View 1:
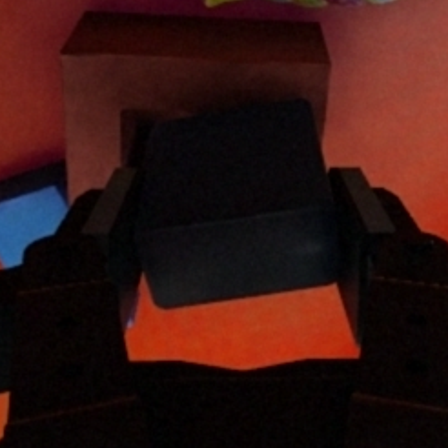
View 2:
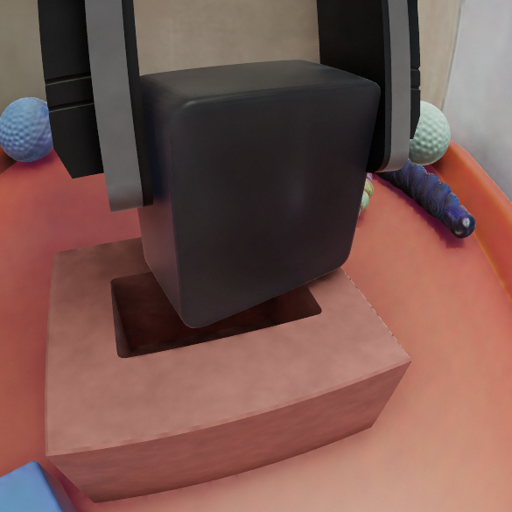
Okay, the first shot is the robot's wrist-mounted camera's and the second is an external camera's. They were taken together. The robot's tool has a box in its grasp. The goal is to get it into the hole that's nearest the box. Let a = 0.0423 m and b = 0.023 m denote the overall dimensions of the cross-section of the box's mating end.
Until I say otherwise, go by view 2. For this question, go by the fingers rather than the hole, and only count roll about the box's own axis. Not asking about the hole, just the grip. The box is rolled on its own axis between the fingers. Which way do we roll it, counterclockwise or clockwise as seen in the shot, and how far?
Clockwise, 11°
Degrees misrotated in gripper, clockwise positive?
-11°
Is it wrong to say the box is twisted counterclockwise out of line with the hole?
No
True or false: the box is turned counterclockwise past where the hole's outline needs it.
True
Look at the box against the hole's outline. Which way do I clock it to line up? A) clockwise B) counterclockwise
A
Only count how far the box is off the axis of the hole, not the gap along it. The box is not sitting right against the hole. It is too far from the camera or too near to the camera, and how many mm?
Too far from the camera, by 7.1 mm.
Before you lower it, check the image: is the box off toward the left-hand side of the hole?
No
